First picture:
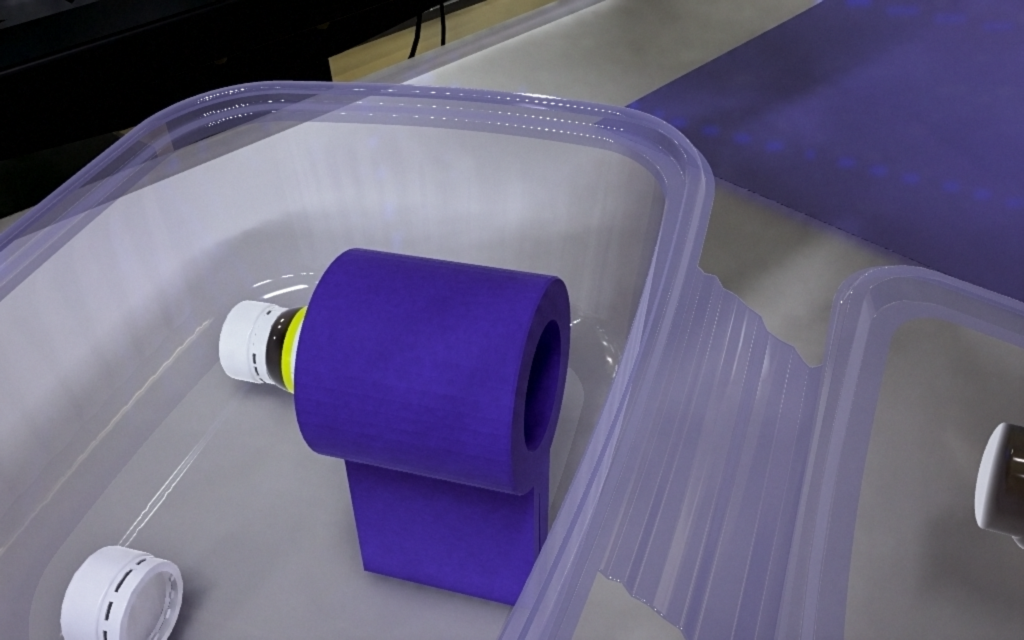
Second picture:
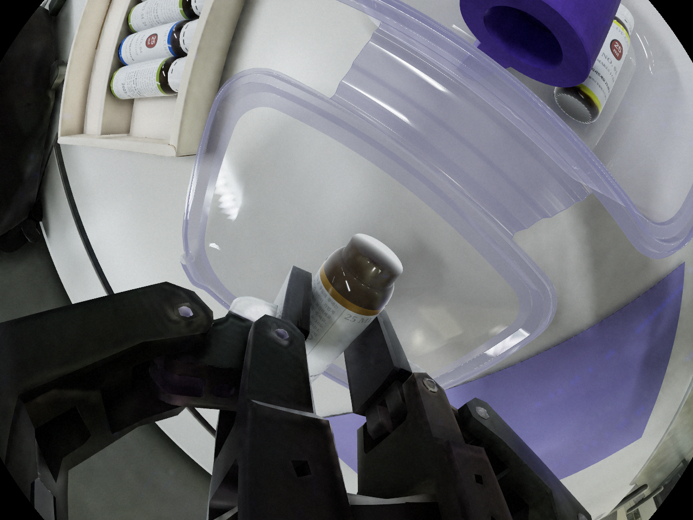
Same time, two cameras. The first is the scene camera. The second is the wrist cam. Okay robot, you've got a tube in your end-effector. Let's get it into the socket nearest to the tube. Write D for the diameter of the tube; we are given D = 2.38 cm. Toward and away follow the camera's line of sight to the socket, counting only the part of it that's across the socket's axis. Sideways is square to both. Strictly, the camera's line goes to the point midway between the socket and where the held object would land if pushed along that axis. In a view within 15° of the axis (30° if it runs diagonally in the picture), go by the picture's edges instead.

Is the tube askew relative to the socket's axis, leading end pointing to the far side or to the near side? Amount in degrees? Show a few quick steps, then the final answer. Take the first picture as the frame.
If it were straight, the tube would be seen about 102° from end-on
It's seen about 105° from end-on
Its tail end leans 105 - 102 = 3° to the far side, so its leading end points to the near side
=> Near side, 3 deg

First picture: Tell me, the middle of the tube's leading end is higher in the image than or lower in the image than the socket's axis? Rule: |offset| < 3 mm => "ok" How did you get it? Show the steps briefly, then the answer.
Leading end at (993, 475), socket at (543, 385)
Gap along the axis ≈ 77.3 mm
Pushed straight in, it lands at (544, 396)
Its miss has a component of 9.8 px toward the bottom of the picture
Scale that way ≈ 5.4 px/mm
Offset = 9.8 / 5.4 = 1.8 mm
=> ok

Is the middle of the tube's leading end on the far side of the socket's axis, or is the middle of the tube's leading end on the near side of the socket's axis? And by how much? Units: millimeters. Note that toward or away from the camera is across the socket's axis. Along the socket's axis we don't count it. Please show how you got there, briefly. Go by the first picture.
The first picture: leading end at (993, 475), socket at (543, 385)
The second picture: leading end at (378, 253), socket at (522, 38)
Let g be the gap along the axis, d the offset away from the first picture's camera, and s the offset downward in the first picture
s ≈ 1.8 mm
In the first picture it looks 76.0 mm out along the axis: 0.98 g + 0.22 d = 76.0
In the second picture it looks 0.3 mm across the axis (right is positive): 0.62 d - 0.78 s = 0.3
Solving: g = 76.9 mm, d = 2.7 mm
=> Far side, 2.7 mm

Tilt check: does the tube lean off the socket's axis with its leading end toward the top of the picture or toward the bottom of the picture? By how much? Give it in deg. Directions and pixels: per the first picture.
Up, 4 deg

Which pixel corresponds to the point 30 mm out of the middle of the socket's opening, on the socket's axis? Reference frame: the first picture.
(707, 414)

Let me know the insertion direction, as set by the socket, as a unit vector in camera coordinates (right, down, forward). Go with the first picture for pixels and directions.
[-0.95, -0.15, 0.26]

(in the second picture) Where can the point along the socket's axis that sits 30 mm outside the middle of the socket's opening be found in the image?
(473, 114)

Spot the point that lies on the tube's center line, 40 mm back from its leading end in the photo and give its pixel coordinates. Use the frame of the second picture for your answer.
(317, 332)

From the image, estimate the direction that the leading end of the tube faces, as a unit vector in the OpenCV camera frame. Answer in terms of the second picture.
[0.51, -0.72, -0.48]

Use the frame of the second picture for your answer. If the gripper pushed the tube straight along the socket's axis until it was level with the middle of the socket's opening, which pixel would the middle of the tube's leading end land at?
(520, 44)

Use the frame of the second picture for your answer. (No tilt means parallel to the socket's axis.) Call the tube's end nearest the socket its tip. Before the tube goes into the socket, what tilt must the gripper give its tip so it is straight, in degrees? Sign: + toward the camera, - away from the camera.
-5°
